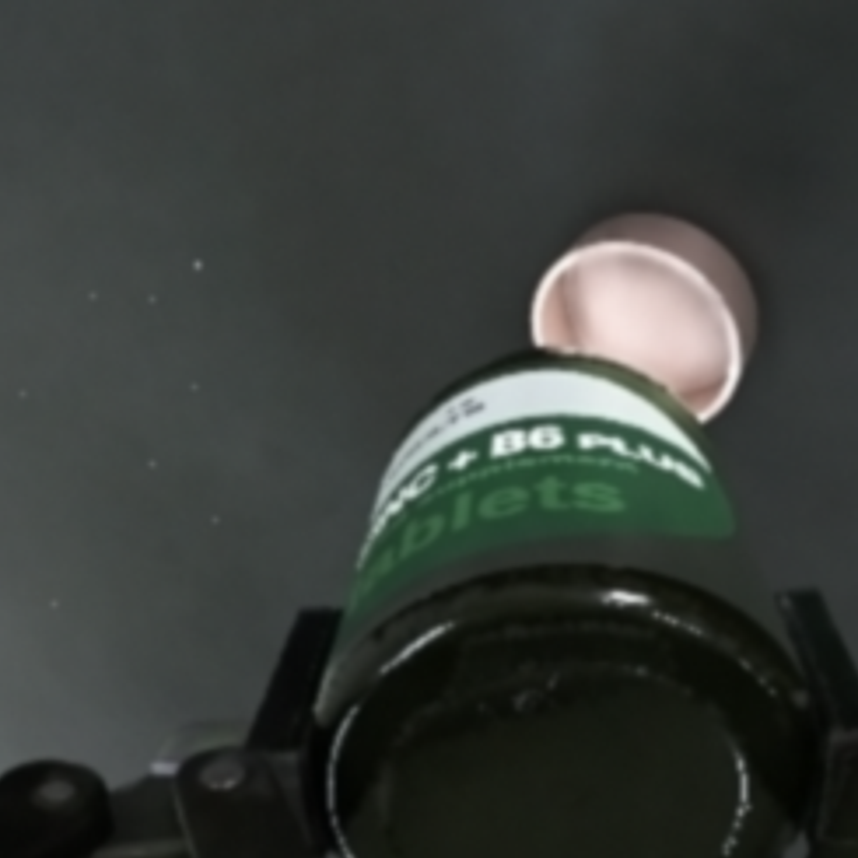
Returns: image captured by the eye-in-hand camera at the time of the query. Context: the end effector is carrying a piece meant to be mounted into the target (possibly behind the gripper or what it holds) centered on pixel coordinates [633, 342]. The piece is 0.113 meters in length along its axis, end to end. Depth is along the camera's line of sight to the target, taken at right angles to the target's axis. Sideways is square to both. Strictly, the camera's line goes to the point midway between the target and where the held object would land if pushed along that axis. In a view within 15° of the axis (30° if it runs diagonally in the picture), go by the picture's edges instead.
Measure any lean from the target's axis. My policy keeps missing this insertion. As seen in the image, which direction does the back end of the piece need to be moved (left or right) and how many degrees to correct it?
Left, 14 degrees
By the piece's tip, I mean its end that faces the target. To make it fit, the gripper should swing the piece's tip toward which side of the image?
Right
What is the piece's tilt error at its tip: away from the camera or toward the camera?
The tip is off by 25° away from the camera.
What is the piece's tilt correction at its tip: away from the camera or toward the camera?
The tip needs 25° toward the camera.
